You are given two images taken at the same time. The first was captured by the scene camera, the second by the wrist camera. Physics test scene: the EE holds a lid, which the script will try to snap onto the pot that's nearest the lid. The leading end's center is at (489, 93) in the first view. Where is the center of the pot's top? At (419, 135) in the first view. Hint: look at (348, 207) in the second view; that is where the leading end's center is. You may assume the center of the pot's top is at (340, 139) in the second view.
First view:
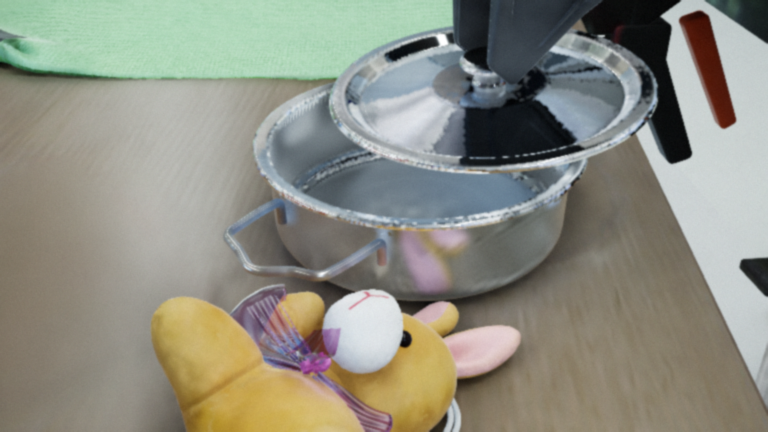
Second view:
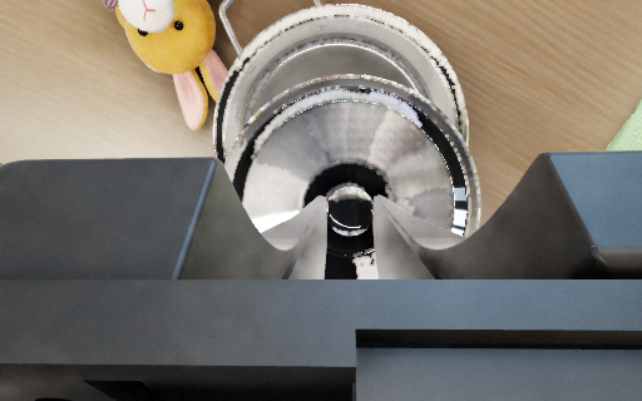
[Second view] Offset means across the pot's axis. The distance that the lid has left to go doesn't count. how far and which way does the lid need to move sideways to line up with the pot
2.9 mm left
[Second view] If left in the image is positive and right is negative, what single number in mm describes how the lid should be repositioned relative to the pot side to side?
+2.9 mm
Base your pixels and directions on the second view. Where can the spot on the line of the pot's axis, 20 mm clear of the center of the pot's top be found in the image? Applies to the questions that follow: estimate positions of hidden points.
(342, 142)
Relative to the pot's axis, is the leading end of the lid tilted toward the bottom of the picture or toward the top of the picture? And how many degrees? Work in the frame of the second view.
Down, 5°
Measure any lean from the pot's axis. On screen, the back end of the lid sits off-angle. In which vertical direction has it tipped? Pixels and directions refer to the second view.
Up
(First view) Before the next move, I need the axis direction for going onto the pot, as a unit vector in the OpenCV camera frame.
[0.01, 0.84, 0.54]
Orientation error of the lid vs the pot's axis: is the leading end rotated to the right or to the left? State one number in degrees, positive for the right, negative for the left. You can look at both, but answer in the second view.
0
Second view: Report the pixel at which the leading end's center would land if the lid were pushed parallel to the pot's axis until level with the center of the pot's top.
(347, 204)
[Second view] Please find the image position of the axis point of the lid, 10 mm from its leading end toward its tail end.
(349, 211)
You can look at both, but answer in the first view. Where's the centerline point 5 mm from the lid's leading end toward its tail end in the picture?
(489, 79)
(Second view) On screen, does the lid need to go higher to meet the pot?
Yes
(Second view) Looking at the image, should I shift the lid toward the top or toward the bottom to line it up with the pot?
Shift it toward the top of the image.
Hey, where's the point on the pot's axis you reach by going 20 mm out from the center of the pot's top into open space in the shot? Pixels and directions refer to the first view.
(420, 72)
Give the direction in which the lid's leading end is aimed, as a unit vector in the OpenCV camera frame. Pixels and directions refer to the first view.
[0.09, 0.82, 0.57]
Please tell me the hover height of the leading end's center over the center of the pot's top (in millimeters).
7.2 mm
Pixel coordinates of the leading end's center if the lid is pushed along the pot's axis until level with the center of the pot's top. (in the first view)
(488, 115)
